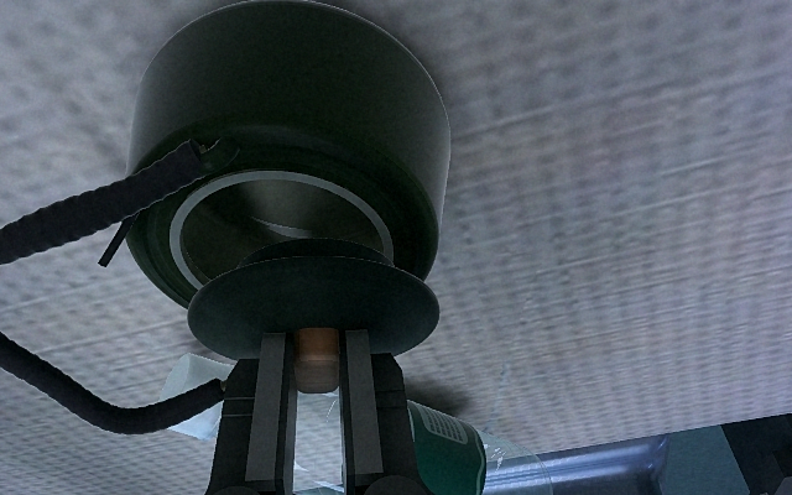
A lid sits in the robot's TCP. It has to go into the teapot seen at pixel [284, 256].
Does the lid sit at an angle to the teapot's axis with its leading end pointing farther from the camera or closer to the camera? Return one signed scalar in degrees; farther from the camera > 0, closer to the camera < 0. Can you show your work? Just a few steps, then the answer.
If it were straight, the lid would be seen about 50° from end-on
It's seen about 62° from end-on
Its rear end leans 62 - 50 = 12° farther from the camera, so its leading end points closer to the camera
Final answer: -12
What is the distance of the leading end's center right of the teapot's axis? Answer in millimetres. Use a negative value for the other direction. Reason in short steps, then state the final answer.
Leading end at (317, 280), teapot at (284, 256)
Gap along the axis ≈ 8.5 mm
Pushed straight in, it lands at (319, 256)
Its miss has a component of 34.7 px right
Scale that way ≈ 3.76 px/mm
Offset = 34.7 / 3.76 = 9.2 mm
Final answer: 9.2
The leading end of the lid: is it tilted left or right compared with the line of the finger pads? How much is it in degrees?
0°
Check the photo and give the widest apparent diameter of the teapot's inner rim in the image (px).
206 px
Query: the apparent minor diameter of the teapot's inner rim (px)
135 px
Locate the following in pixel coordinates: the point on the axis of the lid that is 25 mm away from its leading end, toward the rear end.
(317, 373)
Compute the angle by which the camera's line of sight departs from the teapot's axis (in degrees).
48°
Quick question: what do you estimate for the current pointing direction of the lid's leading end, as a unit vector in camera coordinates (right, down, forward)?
[-0.07, -0.85, 0.52]
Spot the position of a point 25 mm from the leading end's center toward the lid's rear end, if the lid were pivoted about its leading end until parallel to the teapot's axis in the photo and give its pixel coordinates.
(310, 364)
